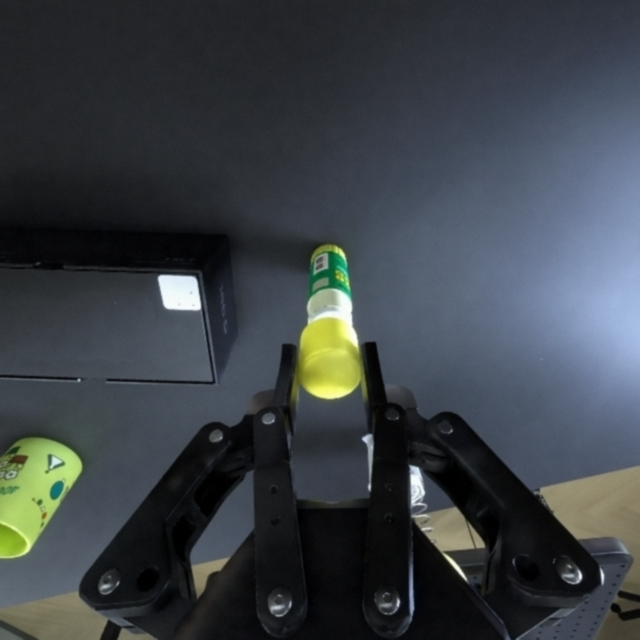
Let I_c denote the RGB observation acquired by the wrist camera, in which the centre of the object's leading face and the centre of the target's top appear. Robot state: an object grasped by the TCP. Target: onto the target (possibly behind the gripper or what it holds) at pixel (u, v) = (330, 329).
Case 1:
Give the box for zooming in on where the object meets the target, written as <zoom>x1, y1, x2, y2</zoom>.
<zoom>240, 290, 390, 440</zoom>
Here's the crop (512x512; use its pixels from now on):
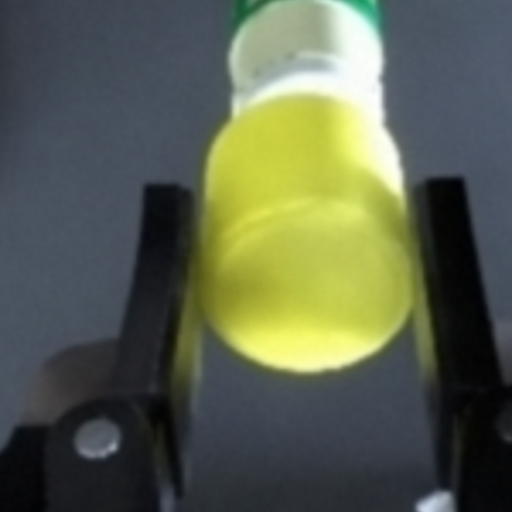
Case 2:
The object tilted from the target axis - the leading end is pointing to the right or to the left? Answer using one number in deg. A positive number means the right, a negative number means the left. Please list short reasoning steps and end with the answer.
Leading end at (303, 175)
20 mm back along its center line: (305, 252)
If it were straight, that would be at (304, 254)
The difference has a component of 1.2 px to the right
At about 6.9 px/mm, that's 1.2 / 6.9 = 0.2 mm
Its rear end leans asin(0.2 / 20) = 1° that way, so its leading end points to the left
So: -1
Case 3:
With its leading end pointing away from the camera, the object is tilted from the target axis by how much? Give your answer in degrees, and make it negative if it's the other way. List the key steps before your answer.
Leading end at (303, 175)
20 mm back along its center line: (305, 252)
If it were straight, that would be at (304, 254)
The difference has a component of 1.5 px nearer to the camera
At about 5.45 px/mm, that's 1.5 / 5.45 = 0.3 mm
Its rear end leans asin(0.3 / 20) = 1° that way, so its leading end points further from the camera
So: +1
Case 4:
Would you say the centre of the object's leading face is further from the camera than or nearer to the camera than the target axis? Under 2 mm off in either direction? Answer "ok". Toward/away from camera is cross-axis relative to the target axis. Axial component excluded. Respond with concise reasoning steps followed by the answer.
Leading end at (303, 175), target at (308, 133)
Gap along the axis ≈ 19.3 mm
Pushed straight on, it lands at (301, 112)
Its miss has a component of 21.3 px nearer to the camera
Scale that way ≈ 4.86 px/mm
Offset = 21.3 / 4.86 = 4.4 mm
So: nearer
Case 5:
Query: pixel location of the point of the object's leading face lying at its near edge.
(301, 92)
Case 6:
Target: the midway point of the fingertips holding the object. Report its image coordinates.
(305, 234)
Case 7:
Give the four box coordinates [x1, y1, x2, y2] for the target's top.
[237, 71, 379, 191]
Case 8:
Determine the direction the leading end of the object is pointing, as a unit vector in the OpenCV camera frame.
[0.00, -0.51, 0.86]
